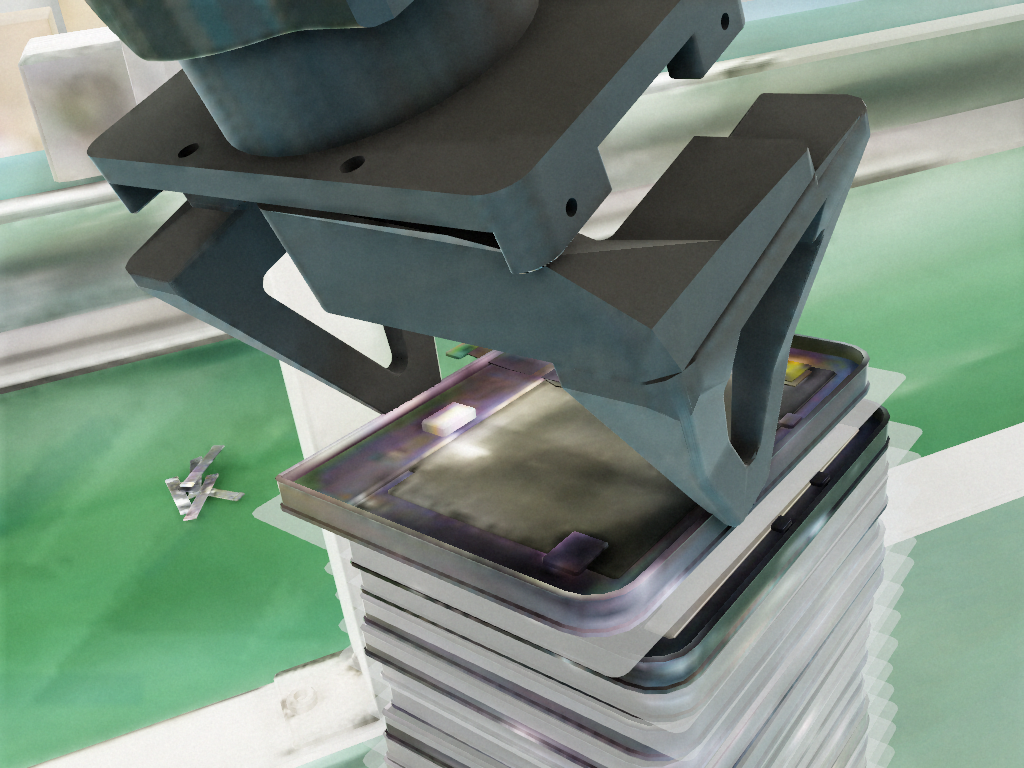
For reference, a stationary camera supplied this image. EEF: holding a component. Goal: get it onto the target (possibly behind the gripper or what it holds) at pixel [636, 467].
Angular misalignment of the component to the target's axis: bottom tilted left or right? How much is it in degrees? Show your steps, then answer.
Bottom at [596, 440]
10 mm back along its center line: [593, 403]
If it were straight, that would be at [593, 403]
The difference has a component of 0.2 px right
At about 4.28 px/mm, that's 0.2 / 4.28 = 0.0 mm
Its tail end leans asin(0.0 / 10) = 0° that way
Final answer: 0 degrees
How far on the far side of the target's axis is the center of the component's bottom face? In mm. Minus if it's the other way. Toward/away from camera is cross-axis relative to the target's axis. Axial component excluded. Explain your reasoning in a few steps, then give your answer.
Bottom at [596, 440], target at [636, 467]
Gap along the axis ≈ 14.9 mm
Pushed straight on, it lands at [600, 493]
Its miss has a component of 24.1 px toward the camera
Scale that way ≈ 2.13 px/mm
Offset = 24.1 / 2.13 = 11.3 mm
Final answer: -11.3
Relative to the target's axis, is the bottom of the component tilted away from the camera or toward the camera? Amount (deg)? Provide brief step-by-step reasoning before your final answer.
Bottom at [596, 440]
10 mm back along its center line: [593, 403]
If it were straight, that would be at [593, 403]
The difference has a component of 0.2 px away from the camera
At about 1.98 px/mm, that's 0.2 / 1.98 = 0.1 mm
Its tail end leans asin(0.1 / 10) = 1° that way, so its bottom points toward the camera
Final answer: Toward, 1 degree
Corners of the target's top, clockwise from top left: [340, 537], [617, 345], [904, 404], [670, 676]
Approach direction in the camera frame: [0.11, 0.89, 0.44]
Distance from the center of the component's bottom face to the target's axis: 14.7 mm
